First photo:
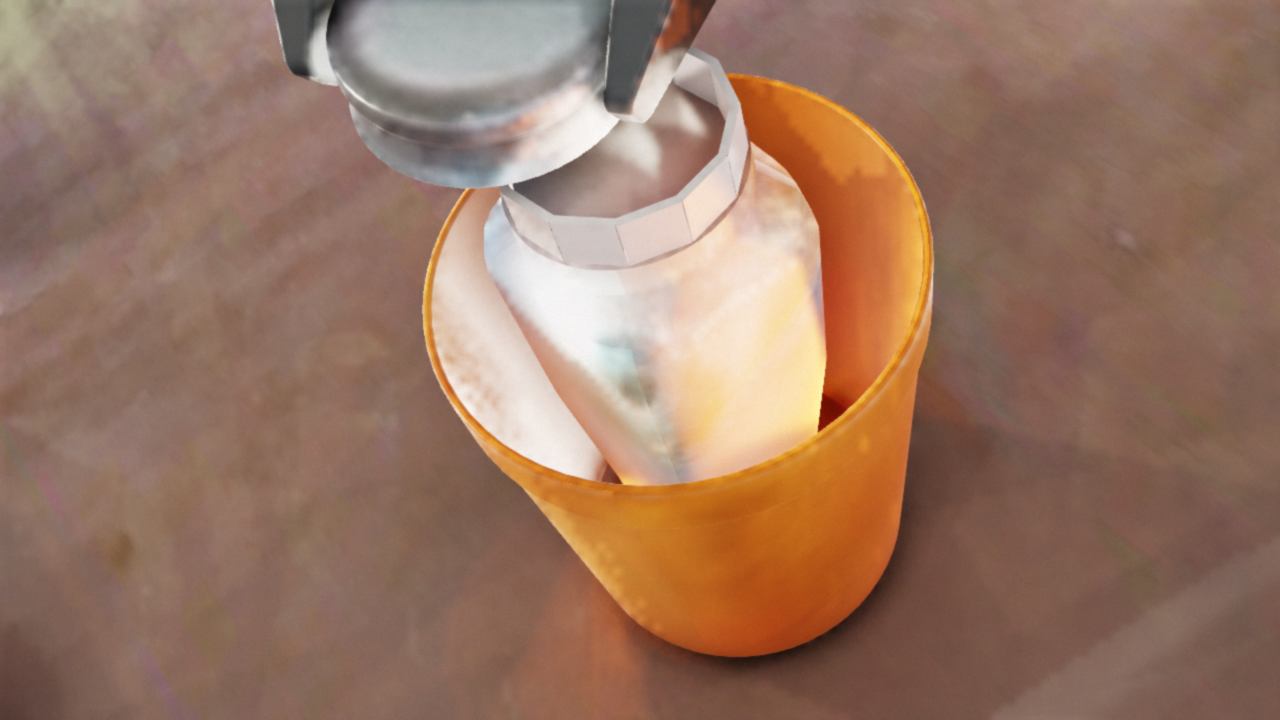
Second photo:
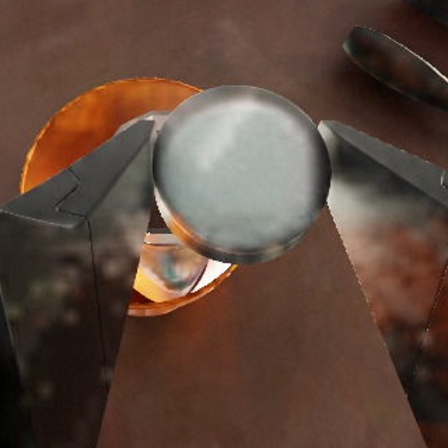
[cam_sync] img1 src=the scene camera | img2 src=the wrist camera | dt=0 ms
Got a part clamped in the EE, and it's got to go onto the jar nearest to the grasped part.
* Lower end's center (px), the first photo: (495, 74)
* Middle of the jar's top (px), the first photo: (611, 125)
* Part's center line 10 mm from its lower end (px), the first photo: (479, 21)
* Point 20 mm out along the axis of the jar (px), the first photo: (578, 18)
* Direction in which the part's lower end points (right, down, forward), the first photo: [0.13, 0.53, 0.84]
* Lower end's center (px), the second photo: (236, 178)
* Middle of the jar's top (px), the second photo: (167, 167)
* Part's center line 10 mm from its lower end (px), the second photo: (240, 162)
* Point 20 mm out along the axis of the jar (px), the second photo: (169, 130)
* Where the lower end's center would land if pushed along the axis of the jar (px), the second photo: (233, 185)
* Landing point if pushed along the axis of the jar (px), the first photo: (503, 94)

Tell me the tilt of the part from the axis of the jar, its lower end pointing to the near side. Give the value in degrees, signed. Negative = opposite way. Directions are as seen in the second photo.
-1

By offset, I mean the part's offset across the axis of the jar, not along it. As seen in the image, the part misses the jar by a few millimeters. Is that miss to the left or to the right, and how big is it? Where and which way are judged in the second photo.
To the right, 18.3 mm

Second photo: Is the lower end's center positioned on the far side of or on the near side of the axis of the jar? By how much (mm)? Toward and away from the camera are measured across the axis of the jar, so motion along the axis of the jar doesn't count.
Near side, 0.3 mm

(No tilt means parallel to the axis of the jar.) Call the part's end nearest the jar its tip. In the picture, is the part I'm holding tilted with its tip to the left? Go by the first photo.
Yes
